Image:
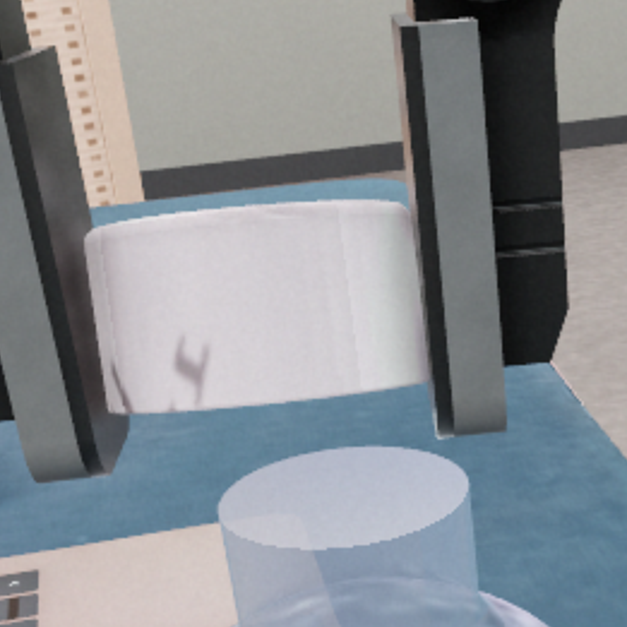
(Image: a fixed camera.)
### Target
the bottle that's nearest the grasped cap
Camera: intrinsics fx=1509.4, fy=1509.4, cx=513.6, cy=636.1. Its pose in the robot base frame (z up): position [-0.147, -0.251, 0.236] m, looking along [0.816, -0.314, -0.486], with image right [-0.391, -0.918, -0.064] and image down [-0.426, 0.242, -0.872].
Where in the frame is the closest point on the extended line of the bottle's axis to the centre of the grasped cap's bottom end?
(331, 394)
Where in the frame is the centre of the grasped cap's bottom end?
(272, 395)
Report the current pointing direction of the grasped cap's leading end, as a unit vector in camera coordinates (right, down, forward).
[0.09, 0.97, 0.21]
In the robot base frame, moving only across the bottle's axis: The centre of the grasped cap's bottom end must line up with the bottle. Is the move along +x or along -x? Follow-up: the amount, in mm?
2.9 mm -x
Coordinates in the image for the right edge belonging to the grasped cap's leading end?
(431, 379)
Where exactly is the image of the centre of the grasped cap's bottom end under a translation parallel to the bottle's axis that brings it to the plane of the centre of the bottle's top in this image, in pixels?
(287, 495)
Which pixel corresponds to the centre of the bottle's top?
(344, 494)
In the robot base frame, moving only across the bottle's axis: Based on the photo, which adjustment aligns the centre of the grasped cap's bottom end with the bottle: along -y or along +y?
-y
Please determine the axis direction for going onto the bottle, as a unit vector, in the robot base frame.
[0.00, 0.00, -1.00]
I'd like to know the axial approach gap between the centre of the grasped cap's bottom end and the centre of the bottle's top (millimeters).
10.9
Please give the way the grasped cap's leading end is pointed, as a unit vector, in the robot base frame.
[-0.28, 0.08, -0.96]
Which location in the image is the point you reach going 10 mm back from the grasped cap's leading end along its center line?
(259, 294)
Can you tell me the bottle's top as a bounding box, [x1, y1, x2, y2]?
[219, 446, 466, 549]
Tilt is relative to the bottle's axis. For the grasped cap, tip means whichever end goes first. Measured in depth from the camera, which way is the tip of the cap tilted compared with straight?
Toward the camera
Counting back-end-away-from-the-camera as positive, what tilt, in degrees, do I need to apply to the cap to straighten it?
-17 degrees
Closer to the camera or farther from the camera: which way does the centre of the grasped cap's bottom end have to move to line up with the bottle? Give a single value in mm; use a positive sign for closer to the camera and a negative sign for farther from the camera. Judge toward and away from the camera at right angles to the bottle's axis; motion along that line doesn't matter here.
1.5
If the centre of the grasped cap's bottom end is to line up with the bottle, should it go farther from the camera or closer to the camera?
Closer
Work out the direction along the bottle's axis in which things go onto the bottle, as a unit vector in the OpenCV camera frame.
[0.06, 0.87, 0.49]
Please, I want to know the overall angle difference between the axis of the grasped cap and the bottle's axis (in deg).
17
